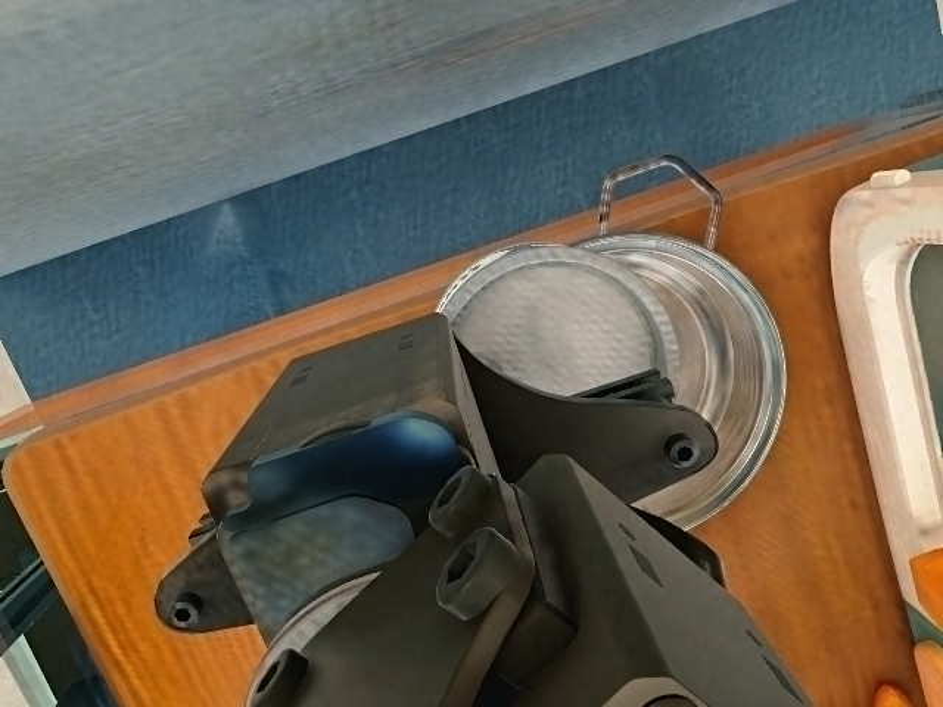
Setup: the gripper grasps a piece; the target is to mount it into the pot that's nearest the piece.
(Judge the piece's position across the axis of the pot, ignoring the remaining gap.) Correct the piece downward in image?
Yes

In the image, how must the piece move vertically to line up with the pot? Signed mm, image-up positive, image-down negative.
-15.3 mm

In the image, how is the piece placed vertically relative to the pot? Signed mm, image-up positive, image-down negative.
+15.3 mm

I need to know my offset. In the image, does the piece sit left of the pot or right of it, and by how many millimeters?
Left of it, 30.4 mm

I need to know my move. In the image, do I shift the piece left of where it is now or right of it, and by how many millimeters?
Right of it, 30.4 mm
